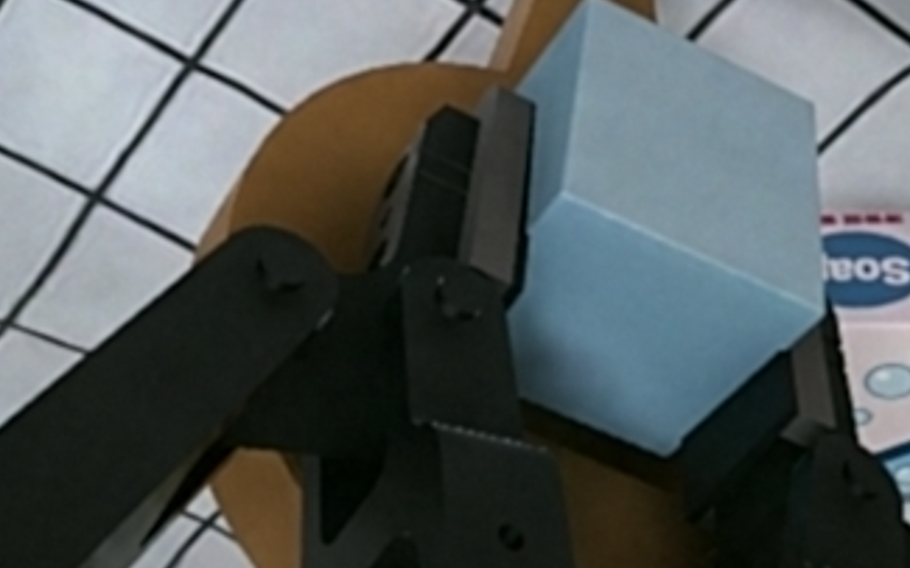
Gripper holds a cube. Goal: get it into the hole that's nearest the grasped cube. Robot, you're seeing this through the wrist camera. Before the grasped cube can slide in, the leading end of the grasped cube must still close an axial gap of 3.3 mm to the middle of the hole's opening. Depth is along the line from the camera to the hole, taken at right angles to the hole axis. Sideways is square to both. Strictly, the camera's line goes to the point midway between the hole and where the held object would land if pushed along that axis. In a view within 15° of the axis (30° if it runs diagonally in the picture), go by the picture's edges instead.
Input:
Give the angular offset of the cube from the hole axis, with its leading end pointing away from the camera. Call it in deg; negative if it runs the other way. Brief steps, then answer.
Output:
Leading end at (562, 298)
30 mm back along its center line: (679, 168)
If it were straight, that would be at (686, 161)
The difference has a component of 9.0 px towards the camera
At about 4.54 px/mm, that's 9.0 / 4.54 = 2.0 mm
Its rear end leans asin(2.0 / 30) = 4° that way, so its leading end points away from the camera
=> +4
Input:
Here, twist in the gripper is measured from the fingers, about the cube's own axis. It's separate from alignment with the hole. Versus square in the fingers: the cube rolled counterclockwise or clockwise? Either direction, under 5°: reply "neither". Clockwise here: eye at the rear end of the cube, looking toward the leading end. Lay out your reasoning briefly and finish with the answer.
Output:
Across its leading end, its midline runs from (446, 248) to (673, 346)
Square in the fingers, that would run from (446, 246) to (673, 348)
So it's rolled about 1° counterclockwise
=> neither
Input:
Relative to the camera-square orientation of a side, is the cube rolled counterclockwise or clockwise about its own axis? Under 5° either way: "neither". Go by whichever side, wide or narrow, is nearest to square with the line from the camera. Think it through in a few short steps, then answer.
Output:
Across its leading end, its midline runs from (446, 248) to (673, 346)
Square to the camera, that would run from (467, 209) to (658, 388)
So it's rolled about 27° counterclockwise
=> Counterclockwise
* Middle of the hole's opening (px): (573, 334)
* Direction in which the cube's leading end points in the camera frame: [-0.50, 0.65, 0.58]
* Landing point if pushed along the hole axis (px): (549, 312)
